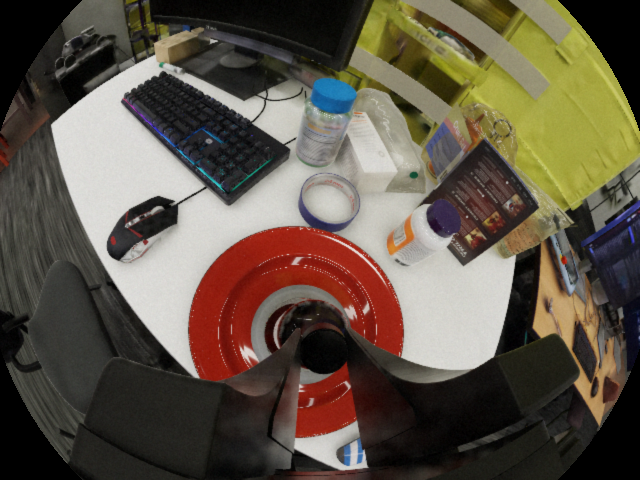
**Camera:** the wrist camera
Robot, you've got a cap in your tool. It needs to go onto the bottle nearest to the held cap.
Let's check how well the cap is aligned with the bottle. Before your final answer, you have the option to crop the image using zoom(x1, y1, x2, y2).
zoom(270, 290, 370, 390)
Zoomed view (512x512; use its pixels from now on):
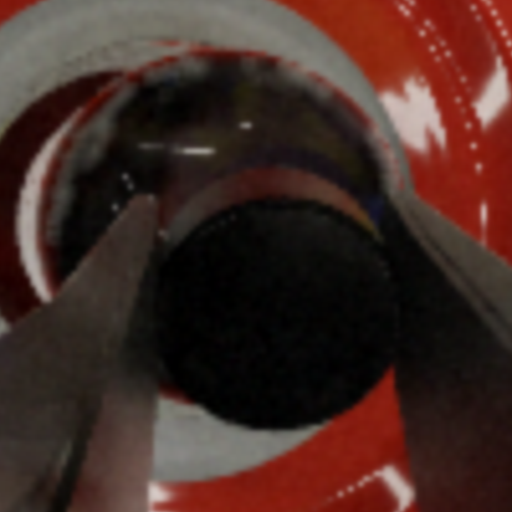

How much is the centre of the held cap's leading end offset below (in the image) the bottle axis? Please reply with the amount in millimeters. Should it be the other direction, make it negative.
5

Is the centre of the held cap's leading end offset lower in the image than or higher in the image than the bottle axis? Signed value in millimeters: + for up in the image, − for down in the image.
-5

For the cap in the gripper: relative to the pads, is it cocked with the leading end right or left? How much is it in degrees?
0°

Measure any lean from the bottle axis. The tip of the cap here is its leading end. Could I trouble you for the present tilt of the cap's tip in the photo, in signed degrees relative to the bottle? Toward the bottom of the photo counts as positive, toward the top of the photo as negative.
-11°

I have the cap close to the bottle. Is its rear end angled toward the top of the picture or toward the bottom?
Bottom

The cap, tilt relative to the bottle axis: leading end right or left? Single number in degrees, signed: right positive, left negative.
10

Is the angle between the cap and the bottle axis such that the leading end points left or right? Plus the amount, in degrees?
Right, 10°

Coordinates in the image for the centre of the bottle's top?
(285, 230)

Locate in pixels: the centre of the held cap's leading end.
(270, 274)

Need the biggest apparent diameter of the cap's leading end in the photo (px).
228 px

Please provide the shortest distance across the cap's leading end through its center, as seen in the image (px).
210 px

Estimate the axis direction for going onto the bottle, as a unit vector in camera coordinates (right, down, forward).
[-0.22, 0.39, 0.90]

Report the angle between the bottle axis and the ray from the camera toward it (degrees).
14°

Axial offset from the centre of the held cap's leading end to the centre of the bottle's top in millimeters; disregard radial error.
Unclear from nearly end-on: roughly 6 to 22 mm. A side view would help.

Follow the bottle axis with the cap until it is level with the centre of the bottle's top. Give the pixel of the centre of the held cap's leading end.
(255, 272)

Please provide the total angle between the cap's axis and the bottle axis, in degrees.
15°
